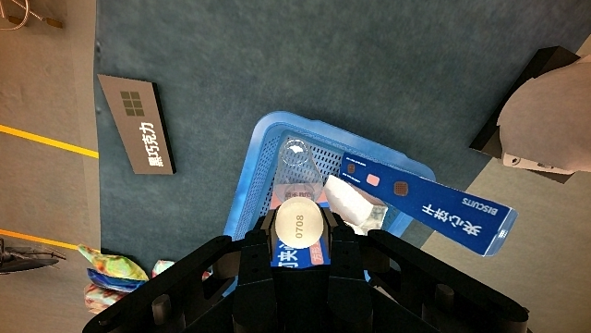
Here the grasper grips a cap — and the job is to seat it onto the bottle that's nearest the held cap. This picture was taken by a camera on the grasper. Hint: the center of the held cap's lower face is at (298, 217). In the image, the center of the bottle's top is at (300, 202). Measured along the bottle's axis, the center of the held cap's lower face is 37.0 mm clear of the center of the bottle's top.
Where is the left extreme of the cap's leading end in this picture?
(277, 218)

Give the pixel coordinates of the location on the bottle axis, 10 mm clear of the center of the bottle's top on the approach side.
(300, 207)

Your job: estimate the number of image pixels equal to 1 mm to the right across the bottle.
1.0

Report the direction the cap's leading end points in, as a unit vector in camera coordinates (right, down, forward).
[0.00, -0.16, 0.99]

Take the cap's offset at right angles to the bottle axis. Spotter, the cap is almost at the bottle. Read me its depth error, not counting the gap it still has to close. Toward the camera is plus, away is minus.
+9.8 mm

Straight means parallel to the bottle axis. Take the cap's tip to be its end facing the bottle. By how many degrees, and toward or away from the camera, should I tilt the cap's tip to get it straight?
13 degrees, toward the camera.

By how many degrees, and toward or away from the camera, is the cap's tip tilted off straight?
13 degrees, away from the camera.
